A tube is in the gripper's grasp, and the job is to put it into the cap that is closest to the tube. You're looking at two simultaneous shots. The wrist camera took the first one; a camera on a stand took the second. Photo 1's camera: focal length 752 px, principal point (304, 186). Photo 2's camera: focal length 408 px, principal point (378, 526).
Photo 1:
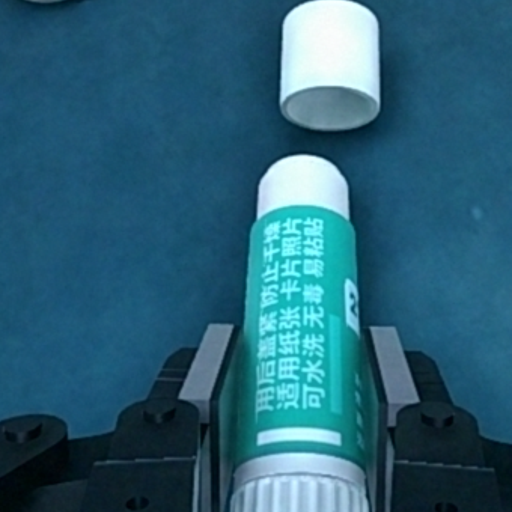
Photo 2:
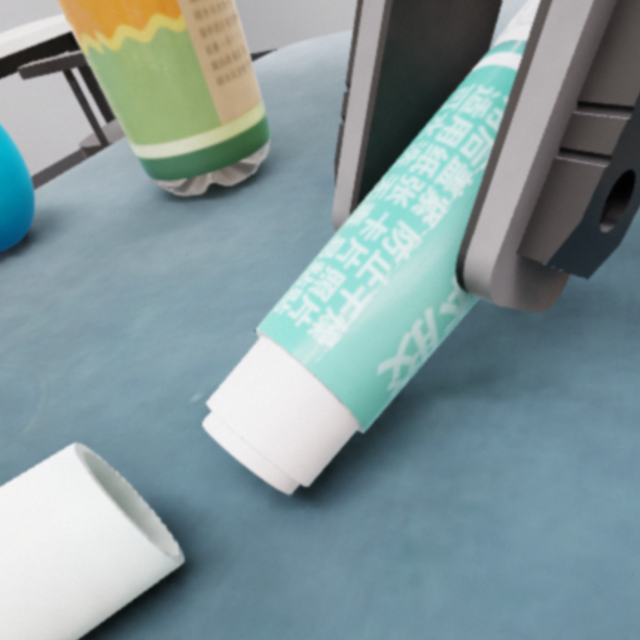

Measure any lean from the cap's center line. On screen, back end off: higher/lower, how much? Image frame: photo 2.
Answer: Higher, 15°
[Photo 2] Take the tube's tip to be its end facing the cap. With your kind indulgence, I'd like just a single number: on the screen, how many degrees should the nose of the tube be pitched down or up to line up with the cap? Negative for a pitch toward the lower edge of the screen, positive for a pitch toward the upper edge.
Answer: +15°
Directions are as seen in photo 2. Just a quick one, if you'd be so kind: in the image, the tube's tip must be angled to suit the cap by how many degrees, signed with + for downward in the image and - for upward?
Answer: -15°
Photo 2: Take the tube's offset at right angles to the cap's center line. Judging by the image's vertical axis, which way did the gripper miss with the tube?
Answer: Down
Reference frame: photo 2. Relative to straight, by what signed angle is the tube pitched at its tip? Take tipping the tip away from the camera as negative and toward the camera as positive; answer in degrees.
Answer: -12°
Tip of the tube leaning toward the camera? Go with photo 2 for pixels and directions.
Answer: No
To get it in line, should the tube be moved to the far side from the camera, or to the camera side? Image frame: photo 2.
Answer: To the far side from the camera, 4.6 mm.
